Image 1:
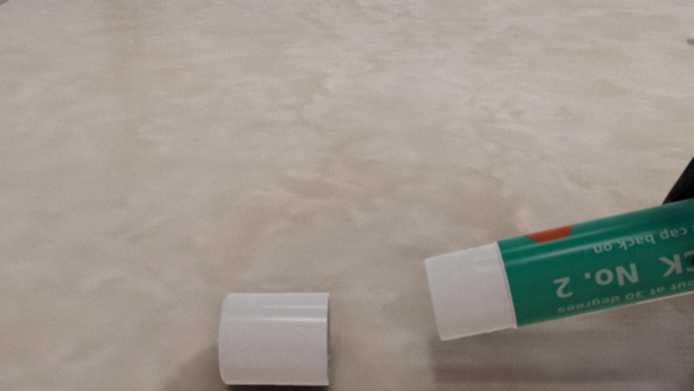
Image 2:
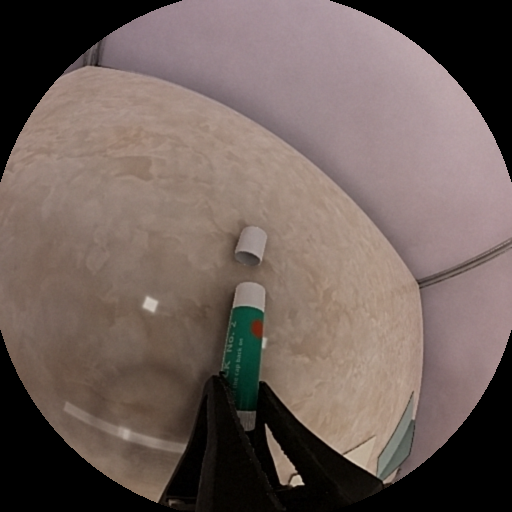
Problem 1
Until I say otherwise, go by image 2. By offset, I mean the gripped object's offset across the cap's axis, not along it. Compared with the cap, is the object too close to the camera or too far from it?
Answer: Too close
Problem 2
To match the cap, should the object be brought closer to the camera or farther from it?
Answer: Farther
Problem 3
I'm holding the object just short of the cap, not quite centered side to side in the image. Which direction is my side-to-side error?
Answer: Rightward.
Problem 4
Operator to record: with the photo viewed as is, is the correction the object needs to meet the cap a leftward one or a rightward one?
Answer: Leftward
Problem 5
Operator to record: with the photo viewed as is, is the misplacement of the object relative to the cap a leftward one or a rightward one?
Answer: Rightward
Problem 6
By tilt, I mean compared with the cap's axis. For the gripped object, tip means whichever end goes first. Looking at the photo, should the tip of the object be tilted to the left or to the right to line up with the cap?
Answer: To the right.
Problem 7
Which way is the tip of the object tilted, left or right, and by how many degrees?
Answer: Left, 5.8 degrees
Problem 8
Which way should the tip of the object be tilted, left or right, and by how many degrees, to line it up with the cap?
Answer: Right, 5.8 degrees
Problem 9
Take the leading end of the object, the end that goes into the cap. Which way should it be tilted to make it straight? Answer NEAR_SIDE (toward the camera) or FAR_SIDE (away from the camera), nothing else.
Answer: NEAR_SIDE
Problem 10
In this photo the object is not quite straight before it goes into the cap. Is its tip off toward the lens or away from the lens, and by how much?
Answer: Away from the lens, 12.6°
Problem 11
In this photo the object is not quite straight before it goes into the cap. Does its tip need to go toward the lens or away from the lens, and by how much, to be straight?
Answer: Toward the lens, 12.6°
